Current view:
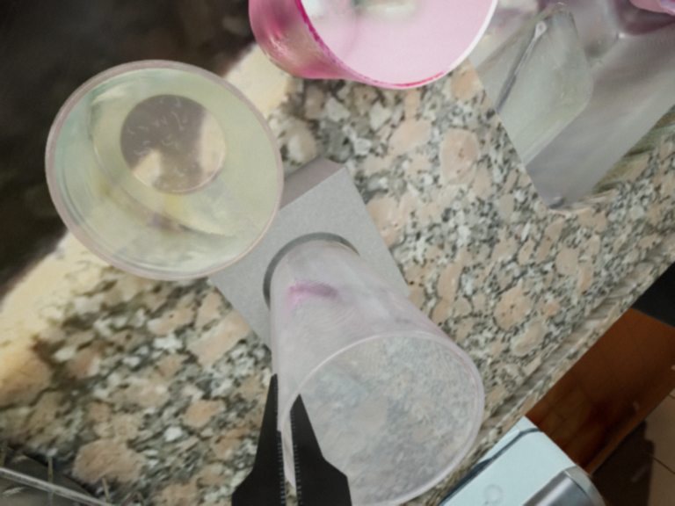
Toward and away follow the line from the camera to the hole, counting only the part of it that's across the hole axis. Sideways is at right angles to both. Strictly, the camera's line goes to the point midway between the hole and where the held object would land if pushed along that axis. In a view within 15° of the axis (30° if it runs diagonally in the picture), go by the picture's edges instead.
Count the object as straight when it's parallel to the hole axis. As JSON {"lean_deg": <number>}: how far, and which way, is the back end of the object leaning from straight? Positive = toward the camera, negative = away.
{"lean_deg": 7}
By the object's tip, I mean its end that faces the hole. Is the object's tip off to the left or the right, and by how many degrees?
The right, 5°
